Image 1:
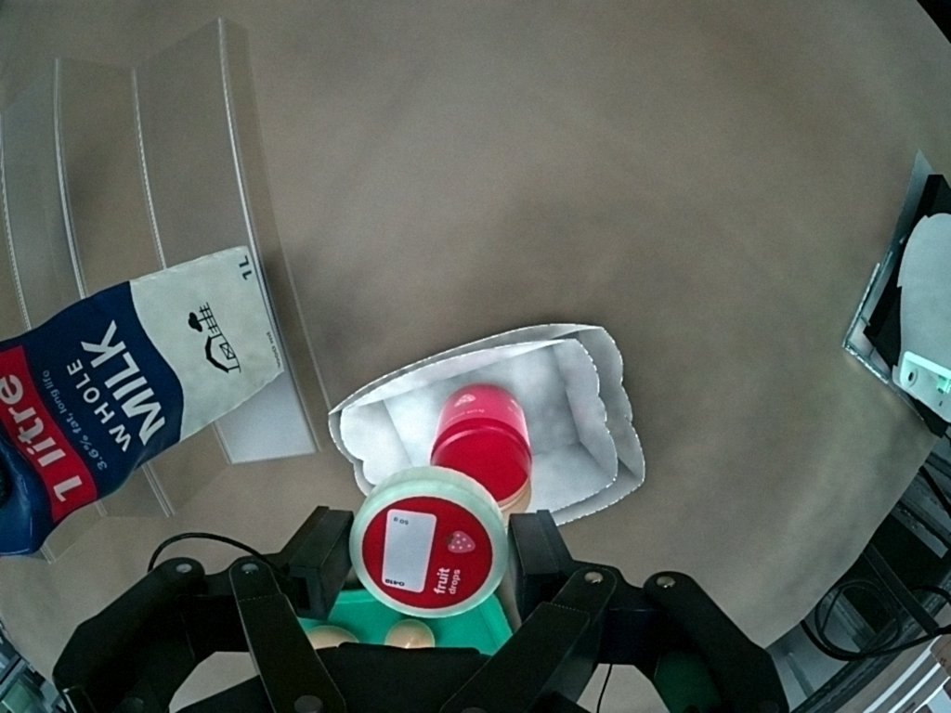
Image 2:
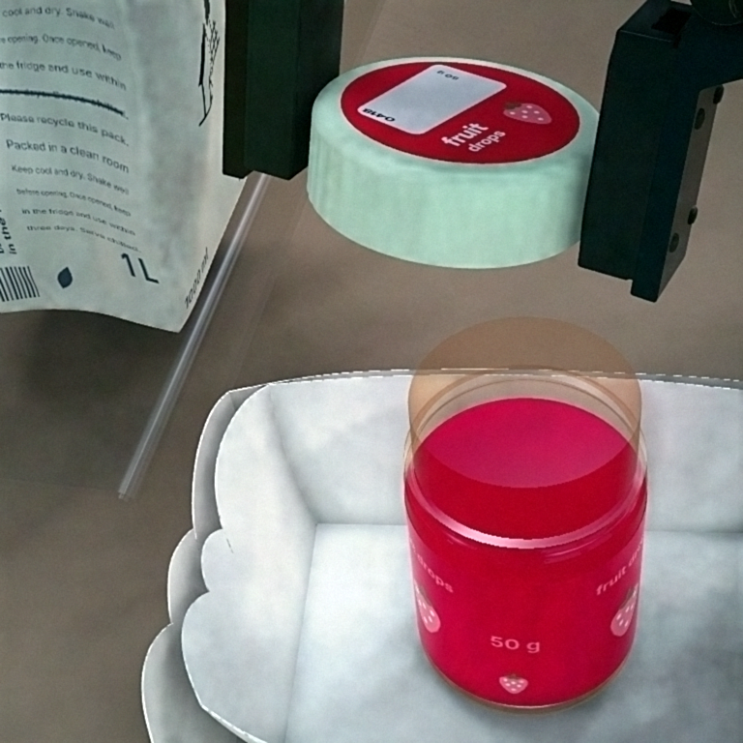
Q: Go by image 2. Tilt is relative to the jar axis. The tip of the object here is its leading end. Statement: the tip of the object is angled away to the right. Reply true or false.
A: false

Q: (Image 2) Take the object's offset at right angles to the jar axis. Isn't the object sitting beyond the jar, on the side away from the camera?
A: Yes

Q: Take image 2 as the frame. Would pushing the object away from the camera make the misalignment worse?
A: Yes

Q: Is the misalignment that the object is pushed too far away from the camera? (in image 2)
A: Yes

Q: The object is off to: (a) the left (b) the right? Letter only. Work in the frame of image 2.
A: a

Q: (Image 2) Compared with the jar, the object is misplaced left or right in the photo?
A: Left

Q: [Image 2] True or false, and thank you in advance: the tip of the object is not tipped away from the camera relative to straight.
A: True
